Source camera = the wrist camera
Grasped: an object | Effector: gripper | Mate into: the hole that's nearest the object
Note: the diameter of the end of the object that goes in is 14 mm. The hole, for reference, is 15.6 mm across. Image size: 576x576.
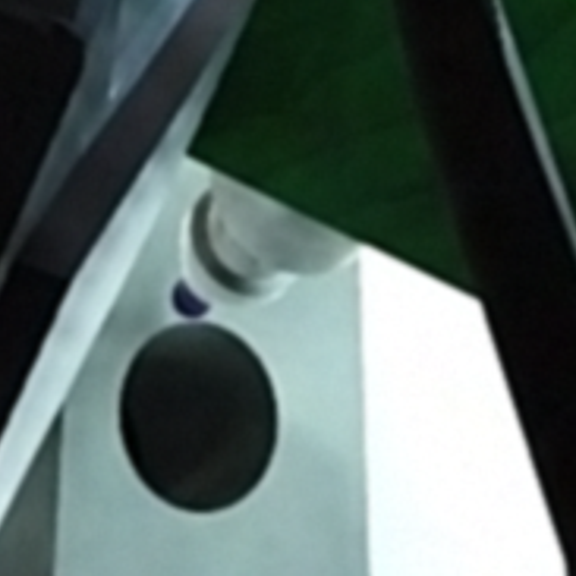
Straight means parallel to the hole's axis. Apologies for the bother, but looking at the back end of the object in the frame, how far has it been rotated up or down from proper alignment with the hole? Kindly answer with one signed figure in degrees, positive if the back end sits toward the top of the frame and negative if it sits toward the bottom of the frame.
+12°
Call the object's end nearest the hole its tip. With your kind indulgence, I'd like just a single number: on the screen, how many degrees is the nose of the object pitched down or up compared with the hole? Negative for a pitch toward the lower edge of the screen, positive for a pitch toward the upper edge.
-12°
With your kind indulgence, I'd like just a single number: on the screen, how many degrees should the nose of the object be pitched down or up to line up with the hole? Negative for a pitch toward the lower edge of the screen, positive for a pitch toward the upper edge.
+12°
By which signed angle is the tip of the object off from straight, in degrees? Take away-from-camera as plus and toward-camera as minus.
+4°
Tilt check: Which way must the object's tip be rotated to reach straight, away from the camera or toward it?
The tip must be rotated 4° toward the camera.
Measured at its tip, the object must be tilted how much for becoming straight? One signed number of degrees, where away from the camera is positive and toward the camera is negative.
-4°
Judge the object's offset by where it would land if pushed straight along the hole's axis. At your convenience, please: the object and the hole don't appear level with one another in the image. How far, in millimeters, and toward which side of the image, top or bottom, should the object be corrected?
Toward the bottom, 9 mm
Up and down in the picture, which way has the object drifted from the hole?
Up
